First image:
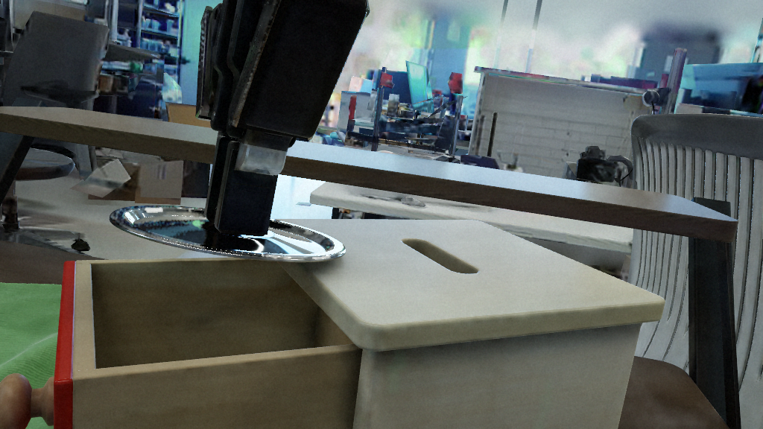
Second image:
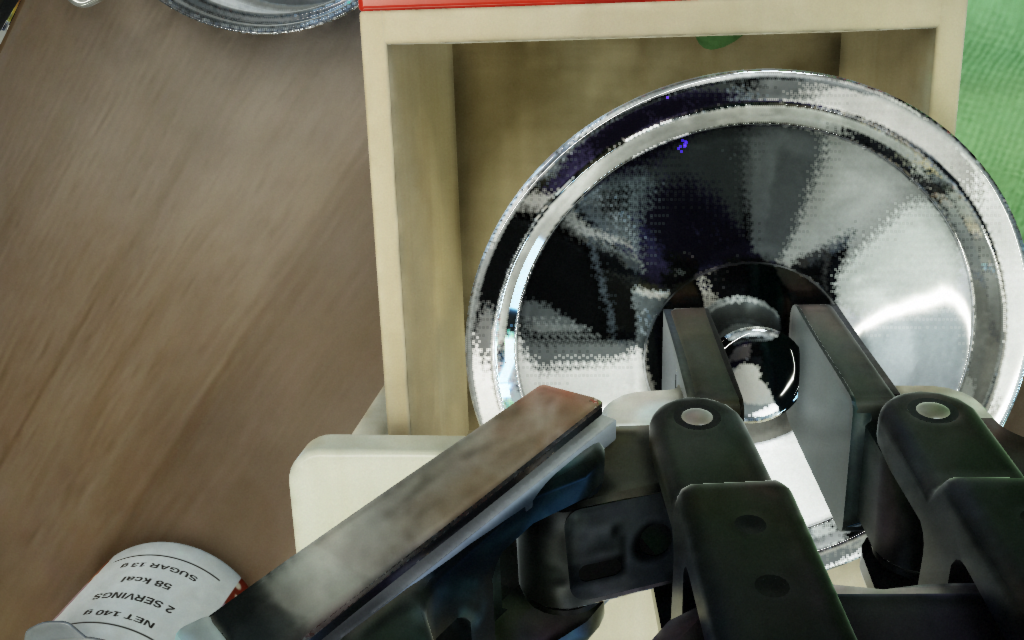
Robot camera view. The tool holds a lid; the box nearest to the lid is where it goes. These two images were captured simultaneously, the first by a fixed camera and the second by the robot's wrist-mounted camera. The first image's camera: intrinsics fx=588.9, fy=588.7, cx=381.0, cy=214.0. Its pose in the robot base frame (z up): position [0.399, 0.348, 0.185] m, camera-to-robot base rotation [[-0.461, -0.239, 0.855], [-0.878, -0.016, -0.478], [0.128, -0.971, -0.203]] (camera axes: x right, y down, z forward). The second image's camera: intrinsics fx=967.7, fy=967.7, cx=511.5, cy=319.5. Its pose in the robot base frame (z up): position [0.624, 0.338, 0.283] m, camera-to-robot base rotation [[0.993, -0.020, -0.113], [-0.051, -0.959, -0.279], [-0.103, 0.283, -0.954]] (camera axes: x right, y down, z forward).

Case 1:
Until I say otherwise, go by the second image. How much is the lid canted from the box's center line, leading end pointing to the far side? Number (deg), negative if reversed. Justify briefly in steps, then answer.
If it were straight, the lid would be seen about 19° from end-on
It's seen about 26° from end-on
Its rear end leans 26 - 19 = 7° to the far side, so its leading end points to the near side
Answer: -7
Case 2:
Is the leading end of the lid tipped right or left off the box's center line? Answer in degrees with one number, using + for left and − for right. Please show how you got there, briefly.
Leading end at x=740, y=348
10 mm back along its center line: x=751, y=372
If it were straight, that would be at x=747, y=367
The difference has a component of 2.1 px right
At about 6.03 px/mm, that's 2.1 / 6.03 = 0.3 mm
Its rear end leans asin(0.3 / 10) = 2° that way, so its leading end points left
Answer: 2
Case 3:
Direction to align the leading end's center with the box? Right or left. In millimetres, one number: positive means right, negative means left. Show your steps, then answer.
Leading end at x=740, y=348, box at x=650, y=322
Gap along the axis ≈ 22.8 mm
Pushed straight in, it lands at x=726, y=313
Its miss has a component of 76.4 px right
Scale that way ≈ 5.0 px/mm
Offset = 76.4 / 5.0 = 15.3 mm
Answer: -15.3
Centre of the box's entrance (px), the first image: x=241, y=298
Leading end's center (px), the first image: x=232, y=236
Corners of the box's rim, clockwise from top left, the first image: x=90, y=263, x=323, y=259, x=416, y=340, x=94, y=368
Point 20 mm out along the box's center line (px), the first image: x=245, y=253
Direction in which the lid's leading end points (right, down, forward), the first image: [-0.19, 0.98, 0.10]
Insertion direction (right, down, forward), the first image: [-0.13, 0.97, 0.20]
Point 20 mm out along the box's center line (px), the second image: x=653, y=353
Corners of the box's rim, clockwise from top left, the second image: x=385, y=42, x=938, y=26, x=888, y=574, x=418, y=561
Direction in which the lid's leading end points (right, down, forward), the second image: [0.04, -0.37, 0.93]
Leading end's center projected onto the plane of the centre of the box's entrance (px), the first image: x=228, y=286
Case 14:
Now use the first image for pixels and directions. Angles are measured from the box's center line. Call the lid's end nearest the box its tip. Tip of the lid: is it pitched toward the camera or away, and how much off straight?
Toward, 5°
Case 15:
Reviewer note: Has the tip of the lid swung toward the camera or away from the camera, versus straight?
The tip has swung 5° toward the camera.
